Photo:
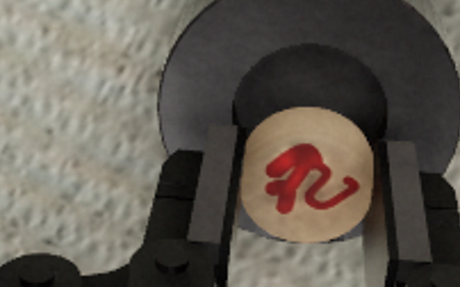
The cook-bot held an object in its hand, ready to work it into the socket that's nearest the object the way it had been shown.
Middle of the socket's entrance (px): (309, 115)
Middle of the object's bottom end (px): (307, 157)
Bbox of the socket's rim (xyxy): [232, 44, 388, 183]
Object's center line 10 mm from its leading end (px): (306, 190)
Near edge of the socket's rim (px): (312, 43)
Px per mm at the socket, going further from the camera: 4.8
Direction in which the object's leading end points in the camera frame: [0.01, -0.47, 0.88]
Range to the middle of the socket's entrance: 22.0 cm
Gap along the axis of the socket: 3.4 mm
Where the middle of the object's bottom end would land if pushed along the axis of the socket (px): (307, 148)
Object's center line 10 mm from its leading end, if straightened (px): (306, 185)
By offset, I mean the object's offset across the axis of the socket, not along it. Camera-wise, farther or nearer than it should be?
Farther
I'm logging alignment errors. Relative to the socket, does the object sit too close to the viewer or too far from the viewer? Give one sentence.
It sits too far from the viewer.
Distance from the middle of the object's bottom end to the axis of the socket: 7.1 mm
